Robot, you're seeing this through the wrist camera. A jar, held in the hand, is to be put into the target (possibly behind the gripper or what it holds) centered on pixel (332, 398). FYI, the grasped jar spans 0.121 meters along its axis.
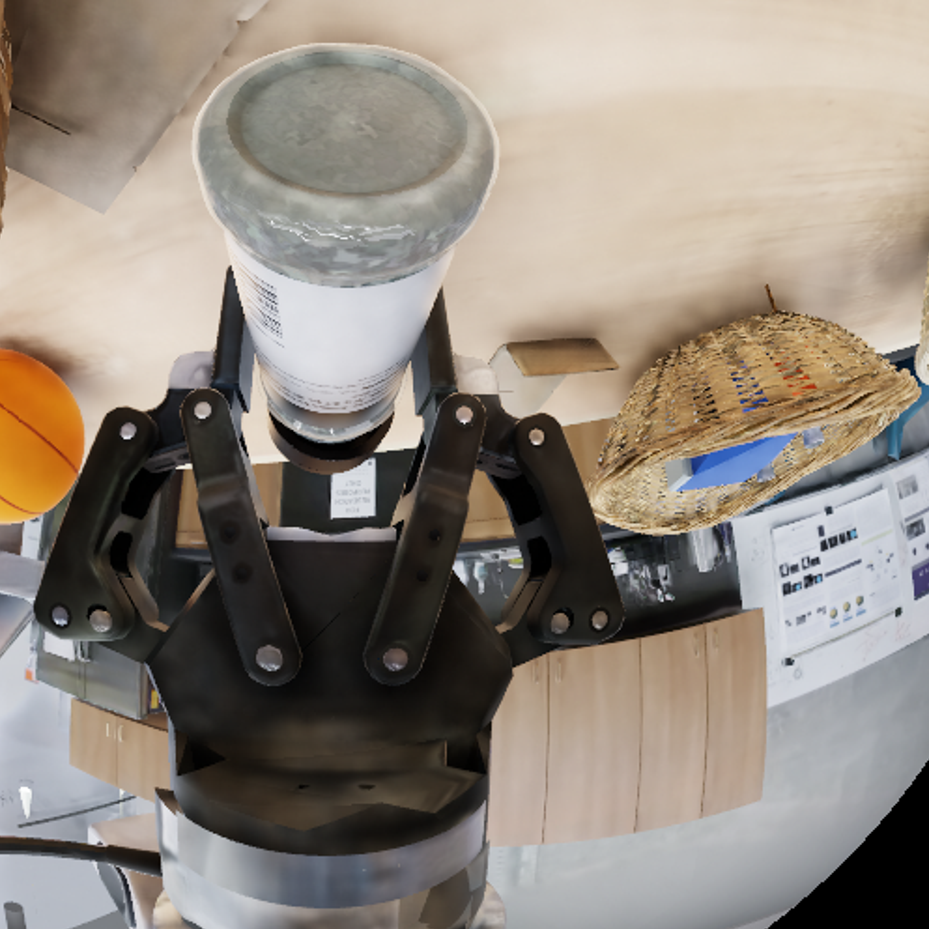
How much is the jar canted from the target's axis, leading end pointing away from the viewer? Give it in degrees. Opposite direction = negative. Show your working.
If it were straight, the jar would be seen about 27° from end-on
It's seen about 20° from end-on
Its back end leans 27 - 20 = 7° toward the viewer, so its leading end points away from the viewer
Answer: 7

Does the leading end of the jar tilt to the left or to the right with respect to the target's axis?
right

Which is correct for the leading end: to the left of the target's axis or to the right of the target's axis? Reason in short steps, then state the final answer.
Leading end at (330, 388), target at (332, 398)
Gap along the axis ≈ 9.0 mm
Pushed straight in, it lands at (326, 398)
Its miss has a component of 4.9 px to the left
Scale that way ≈ 2.62 px/mm
Offset = 4.9 / 2.62 = 1.9 mm
Answer: left

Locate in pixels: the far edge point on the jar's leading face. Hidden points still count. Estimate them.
(345, 339)

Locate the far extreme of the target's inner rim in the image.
(346, 353)

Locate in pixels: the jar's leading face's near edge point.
(313, 441)

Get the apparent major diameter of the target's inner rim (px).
111

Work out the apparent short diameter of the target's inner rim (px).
98

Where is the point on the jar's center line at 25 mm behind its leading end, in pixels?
(331, 361)
